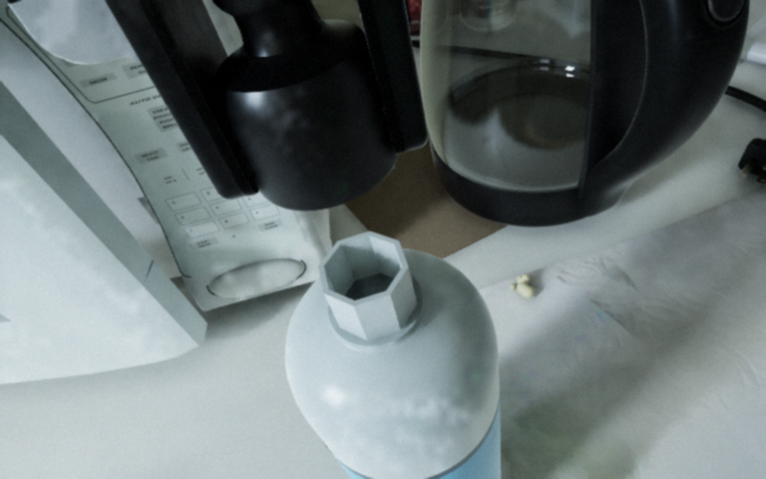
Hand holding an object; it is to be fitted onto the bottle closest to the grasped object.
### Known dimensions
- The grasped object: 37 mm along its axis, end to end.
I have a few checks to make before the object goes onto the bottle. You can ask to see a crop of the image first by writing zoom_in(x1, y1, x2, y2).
zoom_in(110, 0, 580, 470)
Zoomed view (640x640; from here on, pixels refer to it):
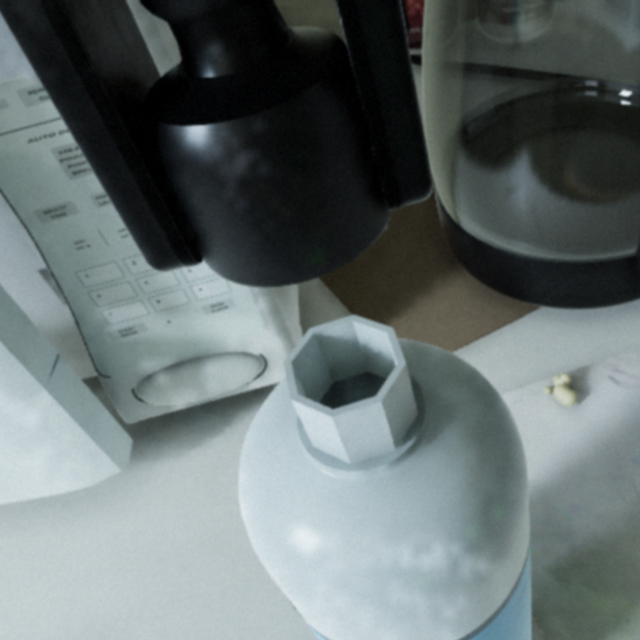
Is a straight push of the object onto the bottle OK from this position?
No. Swing the object's back end 5.5 deg nearer to the camera, pivoting on its leading end. Move the object 2 mm further from the camera. Then guide it straight on.
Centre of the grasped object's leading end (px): (298, 224)
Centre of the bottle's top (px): (343, 362)
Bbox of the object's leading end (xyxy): [204, 169, 395, 291]
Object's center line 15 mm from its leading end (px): (263, 128)
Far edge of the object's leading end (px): (282, 178)
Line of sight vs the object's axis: 57.4 deg
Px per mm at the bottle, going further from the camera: 4.3
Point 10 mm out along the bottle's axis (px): (330, 326)
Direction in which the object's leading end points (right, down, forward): [0.22, 0.70, 0.68]
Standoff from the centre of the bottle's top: 33 mm
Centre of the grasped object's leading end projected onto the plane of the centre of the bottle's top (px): (347, 368)
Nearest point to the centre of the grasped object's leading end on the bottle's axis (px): (293, 219)
